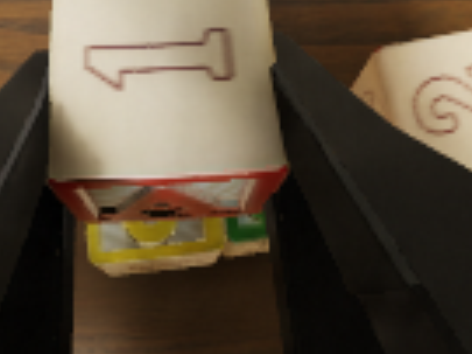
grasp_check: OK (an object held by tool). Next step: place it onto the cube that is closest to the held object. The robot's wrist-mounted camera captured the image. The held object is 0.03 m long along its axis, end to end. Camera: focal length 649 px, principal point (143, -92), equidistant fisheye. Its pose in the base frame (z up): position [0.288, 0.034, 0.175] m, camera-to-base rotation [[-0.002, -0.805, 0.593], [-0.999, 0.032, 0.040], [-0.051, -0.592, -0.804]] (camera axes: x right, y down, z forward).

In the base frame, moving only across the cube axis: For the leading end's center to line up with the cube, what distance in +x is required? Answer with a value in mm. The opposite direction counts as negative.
-2.7

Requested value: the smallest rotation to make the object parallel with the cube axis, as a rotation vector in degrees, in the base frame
[0, -1, 0]

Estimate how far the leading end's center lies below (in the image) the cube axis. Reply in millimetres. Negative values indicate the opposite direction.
-2.7

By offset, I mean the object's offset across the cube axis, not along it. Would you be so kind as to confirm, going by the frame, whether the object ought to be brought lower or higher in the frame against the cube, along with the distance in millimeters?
Lower, 2.7 mm

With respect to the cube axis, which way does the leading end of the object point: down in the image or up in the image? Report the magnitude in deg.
Down, 1°

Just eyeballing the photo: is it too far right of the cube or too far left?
It's too far right.

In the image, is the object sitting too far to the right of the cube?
Yes

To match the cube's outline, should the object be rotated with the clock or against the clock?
against

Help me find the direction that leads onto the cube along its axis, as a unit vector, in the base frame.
[0.00, 0.00, -1.00]

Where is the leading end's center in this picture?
(166, 135)

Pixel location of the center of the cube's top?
(150, 194)

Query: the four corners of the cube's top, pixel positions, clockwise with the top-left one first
(77, 137), (207, 122), (228, 250), (88, 267)

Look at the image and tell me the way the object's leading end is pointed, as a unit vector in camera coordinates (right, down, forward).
[0.05, 0.61, 0.79]

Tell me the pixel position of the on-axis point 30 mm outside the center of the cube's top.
(143, 162)

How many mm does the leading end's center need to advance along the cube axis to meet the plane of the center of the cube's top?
Hard to tell when looking along the axis: about 25 to 41 mm. A look from the side would help.

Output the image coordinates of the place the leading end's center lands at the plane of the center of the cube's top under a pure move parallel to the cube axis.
(169, 182)

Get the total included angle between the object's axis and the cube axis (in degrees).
1°
